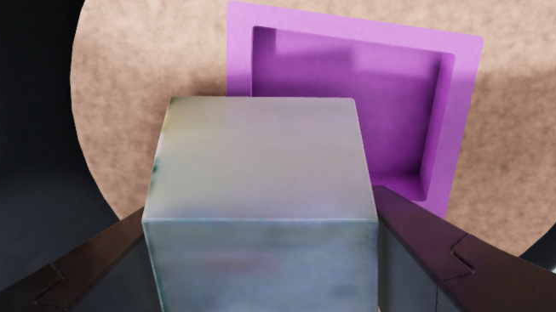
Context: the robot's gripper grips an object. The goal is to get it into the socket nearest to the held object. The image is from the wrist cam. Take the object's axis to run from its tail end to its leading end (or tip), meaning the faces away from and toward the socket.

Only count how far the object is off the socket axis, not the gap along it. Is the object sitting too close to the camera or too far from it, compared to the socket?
Too far
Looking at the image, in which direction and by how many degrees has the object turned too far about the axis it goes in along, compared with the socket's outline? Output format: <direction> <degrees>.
counterclockwise 7
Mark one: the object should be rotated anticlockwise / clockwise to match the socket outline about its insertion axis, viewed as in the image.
clockwise
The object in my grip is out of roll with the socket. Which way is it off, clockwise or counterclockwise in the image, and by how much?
Counterclockwise, by 7°.
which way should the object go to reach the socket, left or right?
right
